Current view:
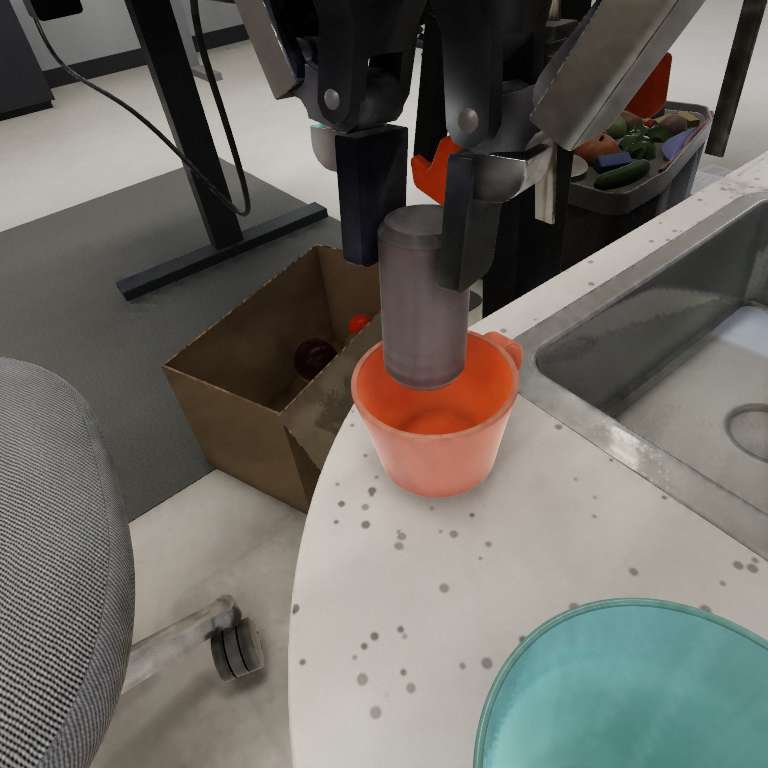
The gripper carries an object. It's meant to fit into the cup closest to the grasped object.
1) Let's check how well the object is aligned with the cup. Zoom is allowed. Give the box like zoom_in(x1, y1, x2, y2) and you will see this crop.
zoom_in(260, 100, 590, 430)
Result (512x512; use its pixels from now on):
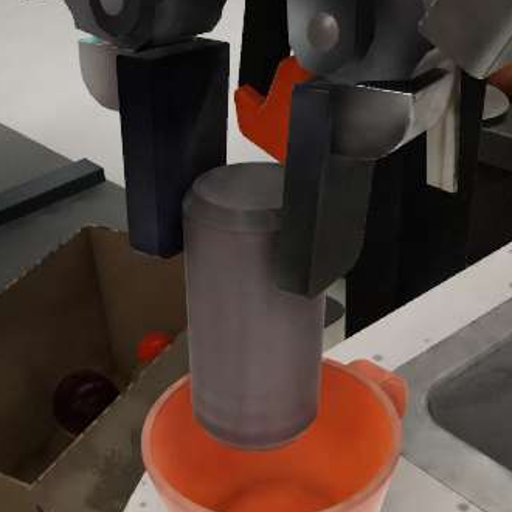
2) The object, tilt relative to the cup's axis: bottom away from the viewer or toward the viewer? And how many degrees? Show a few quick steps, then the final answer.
If it were straight, the object would be seen about 48° from end-on
It's seen about 53° from end-on
Its tail end leans 53 - 48 = 5° away from the viewer, so its bottom points toward the viewer
So: toward, 5°
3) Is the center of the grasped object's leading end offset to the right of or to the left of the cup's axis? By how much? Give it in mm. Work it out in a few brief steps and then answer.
Bottom at (254, 418), cup at (269, 428)
Gap along the axis ≈ 2.8 mm
Pushed straight in, it lands at (255, 428)
Its miss has a component of 13.7 px to the left
Scale that way ≈ 4.47 px/mm
Offset = 13.7 / 4.47 = 3.1 mm
So: left, 3.1 mm
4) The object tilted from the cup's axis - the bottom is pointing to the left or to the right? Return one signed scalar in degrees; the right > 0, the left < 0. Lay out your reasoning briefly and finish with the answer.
Bottom at (254, 418)
50 mm back along its center line: (256, 204)
If it were straight, that would be at (241, 215)
The difference has a component of 15.4 px to the right
At about 5.43 px/mm, that's 15.4 / 5.43 = 2.8 mm
Its tail end leans asin(2.8 / 50) = 3° that way, so its bottom points to the left
So: -3
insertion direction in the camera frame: [0.10, 0.73, 0.68]
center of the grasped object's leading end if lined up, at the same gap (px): (268, 419)
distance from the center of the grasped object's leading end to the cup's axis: 3.1 mm
